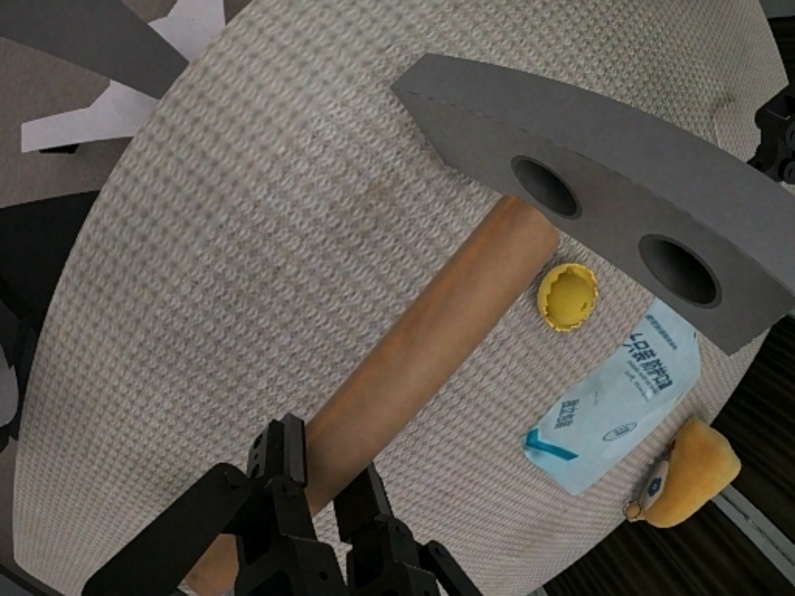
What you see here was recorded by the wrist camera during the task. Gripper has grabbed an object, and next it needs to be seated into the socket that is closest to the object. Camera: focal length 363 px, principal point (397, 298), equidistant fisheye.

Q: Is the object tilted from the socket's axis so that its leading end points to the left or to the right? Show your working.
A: Leading end at (530, 221)
50 mm back along its center line: (443, 326)
If it were straight, that would be at (440, 322)
The difference has a component of 4.5 px to the right
At about 2.79 px/mm, that's 4.5 / 2.79 = 1.6 mm
Its back end leans asin(1.6 / 50) = 2° that way, so its leading end points to the left
Answer: left
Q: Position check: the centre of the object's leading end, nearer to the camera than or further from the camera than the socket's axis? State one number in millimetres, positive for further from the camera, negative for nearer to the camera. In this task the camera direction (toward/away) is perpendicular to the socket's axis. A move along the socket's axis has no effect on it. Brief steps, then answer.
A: Leading end at (530, 221), socket at (545, 188)
Gap along the axis ≈ 13.5 mm
Pushed straight in, it lands at (551, 195)
Its miss has a component of 1.5 px further from the camera
Scale that way ≈ 1.0 px/mm
Offset = 1.5 / 1.0 = 1.5 mm
Answer: 1.5
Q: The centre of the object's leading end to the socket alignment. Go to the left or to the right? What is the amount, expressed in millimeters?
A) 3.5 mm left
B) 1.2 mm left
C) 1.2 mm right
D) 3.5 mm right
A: A
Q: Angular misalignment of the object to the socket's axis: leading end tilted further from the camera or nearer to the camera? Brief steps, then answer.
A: If it were straight, the object would be seen about 73° from end-on
It's seen about 71° from end-on
Its back end leans 73 - 71 = 2° nearer to the camera, so its leading end points further from the camera
Answer: further
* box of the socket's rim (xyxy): [516, 159, 576, 215]
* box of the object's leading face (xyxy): [500, 194, 560, 246]
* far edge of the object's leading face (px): (522, 229)
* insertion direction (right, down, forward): [0.66, -0.74, -0.10]
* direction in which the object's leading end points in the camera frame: [0.64, -0.76, -0.06]
